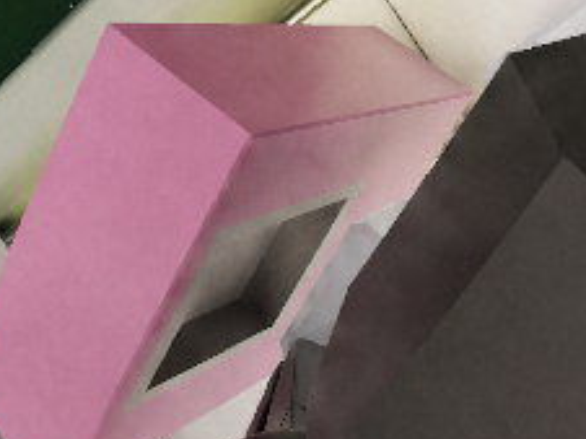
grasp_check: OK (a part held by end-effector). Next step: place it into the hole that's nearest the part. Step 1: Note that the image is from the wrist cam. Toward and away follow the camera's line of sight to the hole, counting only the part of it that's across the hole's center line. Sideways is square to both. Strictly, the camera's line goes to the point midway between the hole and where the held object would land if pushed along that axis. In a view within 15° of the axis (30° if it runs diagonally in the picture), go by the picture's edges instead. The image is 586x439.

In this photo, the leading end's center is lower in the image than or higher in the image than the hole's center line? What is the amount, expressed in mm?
higher, 22.8 mm
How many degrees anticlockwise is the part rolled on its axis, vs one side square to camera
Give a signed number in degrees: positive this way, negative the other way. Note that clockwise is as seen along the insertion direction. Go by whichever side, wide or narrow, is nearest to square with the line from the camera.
35
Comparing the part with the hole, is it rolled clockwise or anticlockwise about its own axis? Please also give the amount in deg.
anticlockwise, 10 degrees
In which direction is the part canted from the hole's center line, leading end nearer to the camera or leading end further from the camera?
further
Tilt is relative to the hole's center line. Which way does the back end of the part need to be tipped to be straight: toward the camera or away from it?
The back end needs to be tipped away from the camera.
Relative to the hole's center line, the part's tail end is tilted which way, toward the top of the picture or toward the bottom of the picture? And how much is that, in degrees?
down, 5 degrees
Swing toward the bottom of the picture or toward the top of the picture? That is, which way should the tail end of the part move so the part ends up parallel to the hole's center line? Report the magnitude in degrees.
up, 5 degrees
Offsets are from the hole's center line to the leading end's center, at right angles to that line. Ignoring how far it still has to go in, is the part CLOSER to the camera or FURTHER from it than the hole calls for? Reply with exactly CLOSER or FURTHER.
FURTHER
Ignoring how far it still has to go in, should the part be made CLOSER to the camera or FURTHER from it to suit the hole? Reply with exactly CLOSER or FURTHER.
CLOSER
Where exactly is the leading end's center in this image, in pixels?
(383, 247)
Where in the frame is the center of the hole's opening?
(253, 289)
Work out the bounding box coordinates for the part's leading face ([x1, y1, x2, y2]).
[276, 157, 478, 345]
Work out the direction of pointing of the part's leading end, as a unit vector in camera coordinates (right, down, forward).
[-0.71, -0.58, 0.41]
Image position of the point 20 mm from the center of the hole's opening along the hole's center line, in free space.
(329, 351)
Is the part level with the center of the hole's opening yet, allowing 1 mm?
no
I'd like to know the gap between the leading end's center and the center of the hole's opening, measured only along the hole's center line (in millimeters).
14.8 mm
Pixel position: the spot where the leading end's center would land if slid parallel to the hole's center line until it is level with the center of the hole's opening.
(326, 205)
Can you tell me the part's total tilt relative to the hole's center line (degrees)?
5 degrees
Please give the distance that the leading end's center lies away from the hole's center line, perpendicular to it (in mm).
23.1 mm
